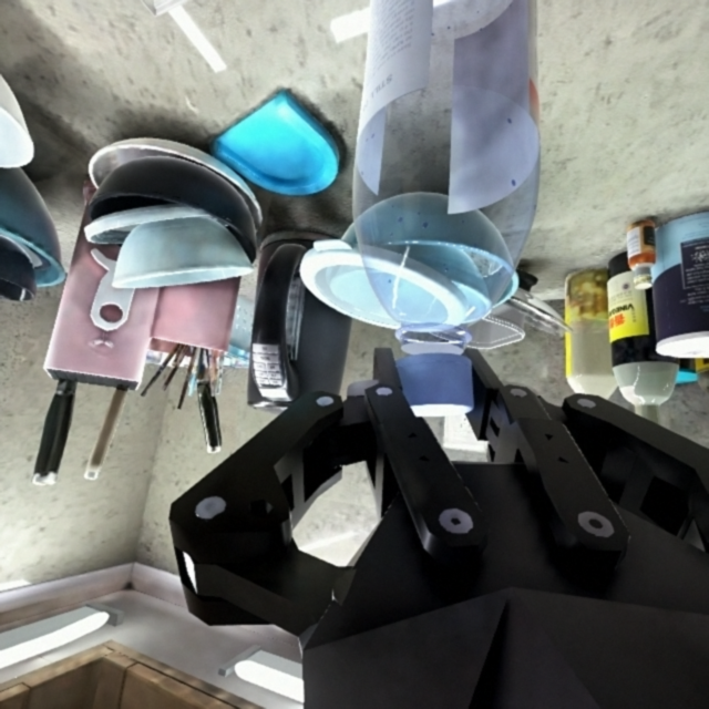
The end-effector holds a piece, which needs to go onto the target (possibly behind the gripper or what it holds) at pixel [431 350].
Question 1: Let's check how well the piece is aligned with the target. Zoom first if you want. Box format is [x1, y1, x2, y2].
[370, 300, 510, 440]
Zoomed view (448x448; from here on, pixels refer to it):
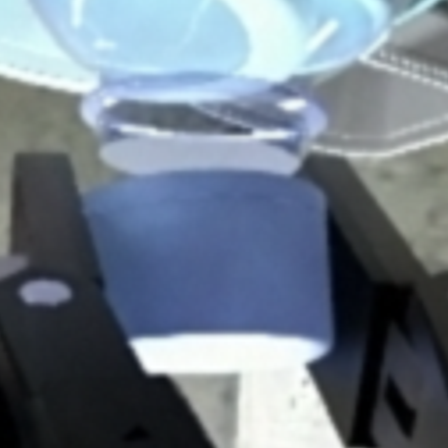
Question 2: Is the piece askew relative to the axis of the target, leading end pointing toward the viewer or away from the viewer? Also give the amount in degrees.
away, 3°
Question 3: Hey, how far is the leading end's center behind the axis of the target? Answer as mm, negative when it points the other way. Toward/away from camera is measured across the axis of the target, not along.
-4
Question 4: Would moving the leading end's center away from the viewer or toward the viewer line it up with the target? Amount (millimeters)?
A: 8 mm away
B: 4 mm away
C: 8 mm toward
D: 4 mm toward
B
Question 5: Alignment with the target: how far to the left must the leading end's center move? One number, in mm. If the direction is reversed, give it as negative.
0
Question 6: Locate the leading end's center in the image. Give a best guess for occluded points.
(196, 204)
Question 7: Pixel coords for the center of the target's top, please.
(198, 160)
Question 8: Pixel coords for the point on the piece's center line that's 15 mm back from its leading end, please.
(203, 326)
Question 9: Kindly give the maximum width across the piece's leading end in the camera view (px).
252 px
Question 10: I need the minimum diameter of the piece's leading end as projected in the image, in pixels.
67 px
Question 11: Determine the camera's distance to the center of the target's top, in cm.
16.5 cm
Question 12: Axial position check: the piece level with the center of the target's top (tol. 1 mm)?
no
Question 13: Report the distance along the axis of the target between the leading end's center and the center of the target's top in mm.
6 mm
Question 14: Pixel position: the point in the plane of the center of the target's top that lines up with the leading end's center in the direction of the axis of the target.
(199, 153)
